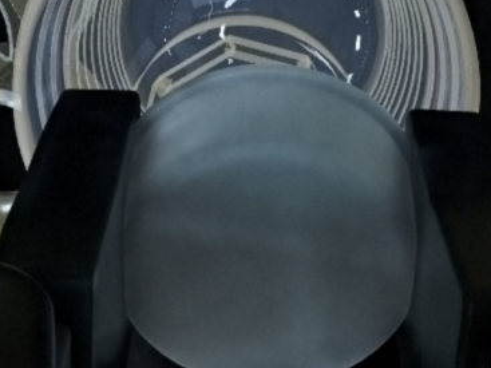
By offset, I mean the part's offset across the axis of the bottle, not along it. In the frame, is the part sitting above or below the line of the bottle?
Below

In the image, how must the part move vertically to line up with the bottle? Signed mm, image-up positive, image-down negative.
+3.1 mm

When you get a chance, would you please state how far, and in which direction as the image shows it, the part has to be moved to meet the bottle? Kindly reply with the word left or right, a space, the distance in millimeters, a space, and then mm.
left 2.4 mm

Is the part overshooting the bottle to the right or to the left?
right

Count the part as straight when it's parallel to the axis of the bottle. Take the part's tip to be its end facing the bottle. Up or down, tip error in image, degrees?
Up 23°

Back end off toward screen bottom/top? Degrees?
Toward screen bottom, 23°
